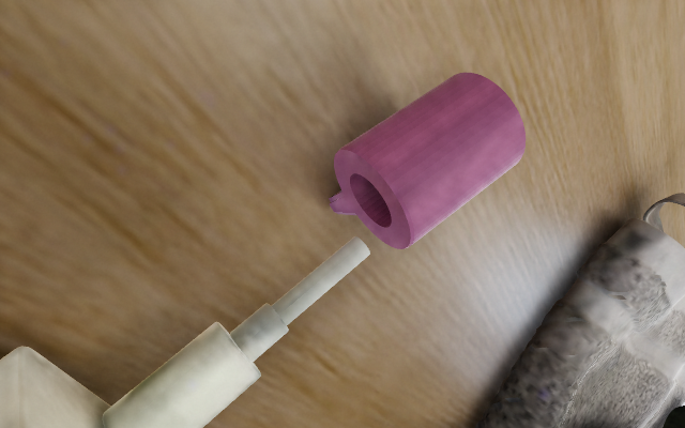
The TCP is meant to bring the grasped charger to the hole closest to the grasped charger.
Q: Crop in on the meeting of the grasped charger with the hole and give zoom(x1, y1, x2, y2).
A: zoom(210, 108, 530, 428)
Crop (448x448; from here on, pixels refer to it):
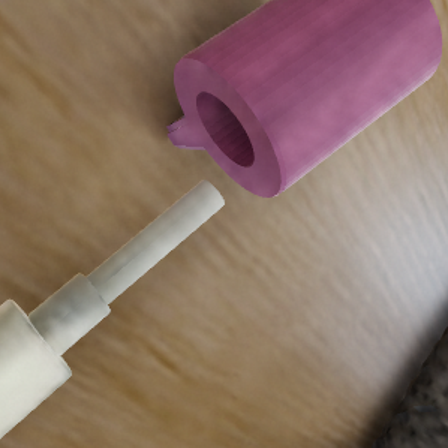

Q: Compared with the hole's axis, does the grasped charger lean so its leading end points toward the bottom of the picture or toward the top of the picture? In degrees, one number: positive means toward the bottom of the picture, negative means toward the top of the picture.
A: -3

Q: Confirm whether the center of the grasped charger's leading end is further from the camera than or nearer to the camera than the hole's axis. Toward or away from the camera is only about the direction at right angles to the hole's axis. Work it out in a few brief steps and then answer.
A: Leading end at (213, 192), hole at (224, 130)
Gap along the axis ≈ 5.8 mm
Pushed straight in, it lands at (252, 163)
Its miss has a component of 3.3 px nearer to the camera
Scale that way ≈ 3.17 px/mm
Offset = 3.3 / 3.17 = 1.0 mm
Answer: nearer

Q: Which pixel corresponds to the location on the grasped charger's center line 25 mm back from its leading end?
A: (29, 346)

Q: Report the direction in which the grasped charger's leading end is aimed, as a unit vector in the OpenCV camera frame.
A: [0.75, -0.60, 0.29]

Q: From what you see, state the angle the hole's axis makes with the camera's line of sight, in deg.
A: 69°
